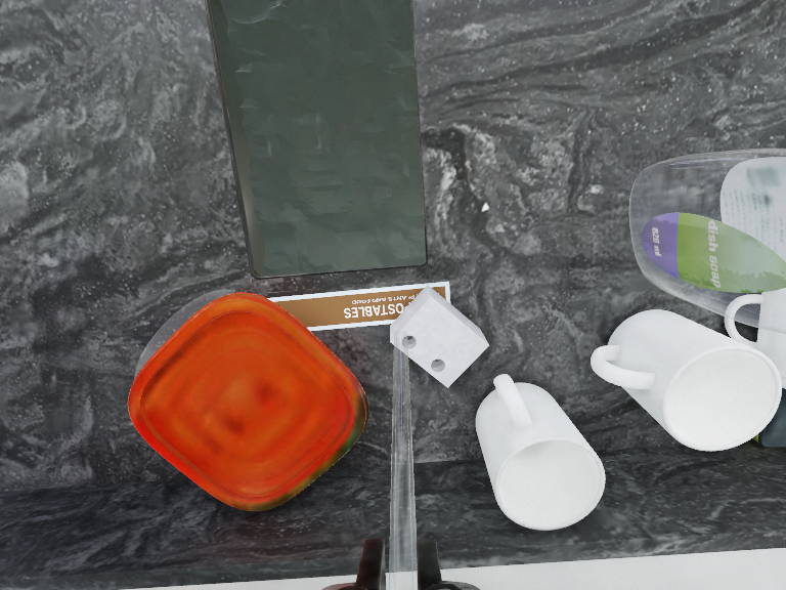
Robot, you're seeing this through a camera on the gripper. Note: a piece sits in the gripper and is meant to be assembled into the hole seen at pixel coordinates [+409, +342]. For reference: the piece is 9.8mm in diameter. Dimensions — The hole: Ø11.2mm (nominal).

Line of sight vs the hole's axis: 22 degrees
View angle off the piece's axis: 25 degrees
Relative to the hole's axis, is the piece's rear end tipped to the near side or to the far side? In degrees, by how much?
Far side, 5 degrees
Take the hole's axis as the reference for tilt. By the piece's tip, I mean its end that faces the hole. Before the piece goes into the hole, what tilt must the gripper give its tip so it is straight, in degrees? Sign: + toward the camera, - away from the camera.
-5°
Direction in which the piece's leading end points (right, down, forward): [0.01, -0.34, 0.94]
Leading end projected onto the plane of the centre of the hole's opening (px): (400, 332)
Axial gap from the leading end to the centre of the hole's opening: 4.3 mm
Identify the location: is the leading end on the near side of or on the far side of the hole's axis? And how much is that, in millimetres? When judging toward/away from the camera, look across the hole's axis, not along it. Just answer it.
Near side, 8.8 mm
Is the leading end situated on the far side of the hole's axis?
No
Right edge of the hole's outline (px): (416, 341)
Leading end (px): (400, 333)
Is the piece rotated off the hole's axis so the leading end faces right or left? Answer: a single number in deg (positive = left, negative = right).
-1
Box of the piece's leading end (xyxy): [394, 327, 407, 339]
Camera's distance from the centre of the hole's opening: 33.5 cm
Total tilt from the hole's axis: 5 degrees
